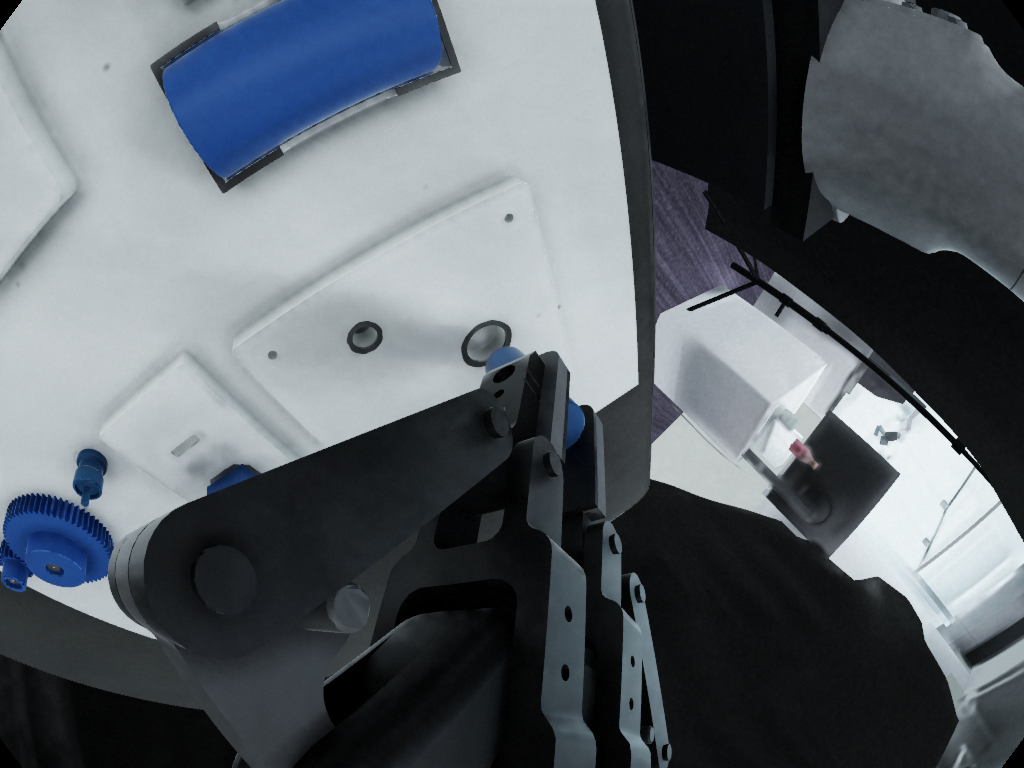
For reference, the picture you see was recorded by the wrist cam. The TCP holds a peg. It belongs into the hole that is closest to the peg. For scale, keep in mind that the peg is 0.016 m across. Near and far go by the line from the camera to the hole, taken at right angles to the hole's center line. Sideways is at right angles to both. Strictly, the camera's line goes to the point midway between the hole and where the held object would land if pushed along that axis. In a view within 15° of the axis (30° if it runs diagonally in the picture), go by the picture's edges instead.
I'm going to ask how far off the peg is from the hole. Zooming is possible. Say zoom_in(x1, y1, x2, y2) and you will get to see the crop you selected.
zoom_in(420, 300, 520, 400)
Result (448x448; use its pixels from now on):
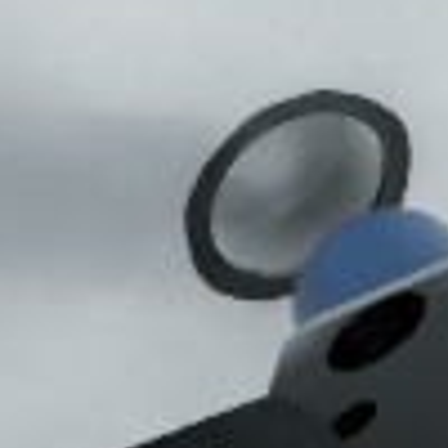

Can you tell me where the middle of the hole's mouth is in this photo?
(300, 197)

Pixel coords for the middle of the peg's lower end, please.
(385, 298)

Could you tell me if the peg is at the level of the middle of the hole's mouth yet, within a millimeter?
No

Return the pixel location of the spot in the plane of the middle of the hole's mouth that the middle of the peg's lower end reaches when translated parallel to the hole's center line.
(302, 195)

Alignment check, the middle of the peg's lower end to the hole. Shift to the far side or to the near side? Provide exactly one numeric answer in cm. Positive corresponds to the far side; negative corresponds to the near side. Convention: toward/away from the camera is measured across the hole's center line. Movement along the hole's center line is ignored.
0.0

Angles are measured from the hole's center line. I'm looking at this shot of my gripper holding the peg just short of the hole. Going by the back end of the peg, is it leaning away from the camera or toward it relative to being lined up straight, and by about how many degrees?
Toward the camera, 22°

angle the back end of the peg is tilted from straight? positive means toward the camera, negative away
+22°
